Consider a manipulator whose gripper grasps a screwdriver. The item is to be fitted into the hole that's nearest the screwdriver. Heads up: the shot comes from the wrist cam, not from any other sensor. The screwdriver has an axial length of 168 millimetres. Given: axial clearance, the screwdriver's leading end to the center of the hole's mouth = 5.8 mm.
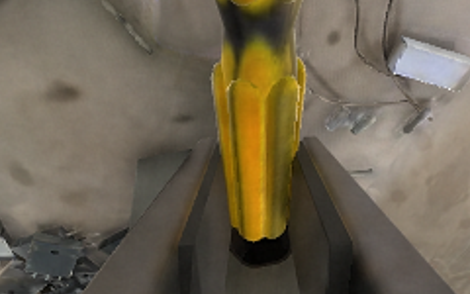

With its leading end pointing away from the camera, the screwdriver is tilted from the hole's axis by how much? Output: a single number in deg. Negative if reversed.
1.5
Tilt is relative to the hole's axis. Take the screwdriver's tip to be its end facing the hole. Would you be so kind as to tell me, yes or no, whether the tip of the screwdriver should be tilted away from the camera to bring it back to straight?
No
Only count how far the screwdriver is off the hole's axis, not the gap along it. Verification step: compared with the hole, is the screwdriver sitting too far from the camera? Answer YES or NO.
YES
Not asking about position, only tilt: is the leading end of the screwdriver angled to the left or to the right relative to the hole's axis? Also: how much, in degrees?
left, 6.4°
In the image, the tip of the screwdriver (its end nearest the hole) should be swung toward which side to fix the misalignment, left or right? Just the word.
right
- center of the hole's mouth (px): (262, 237)
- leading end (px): (259, 221)
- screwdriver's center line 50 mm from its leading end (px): (258, 58)
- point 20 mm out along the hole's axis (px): (253, 193)
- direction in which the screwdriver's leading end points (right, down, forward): [-0.01, 0.63, 0.77]
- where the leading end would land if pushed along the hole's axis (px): (261, 232)
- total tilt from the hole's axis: 6.5°
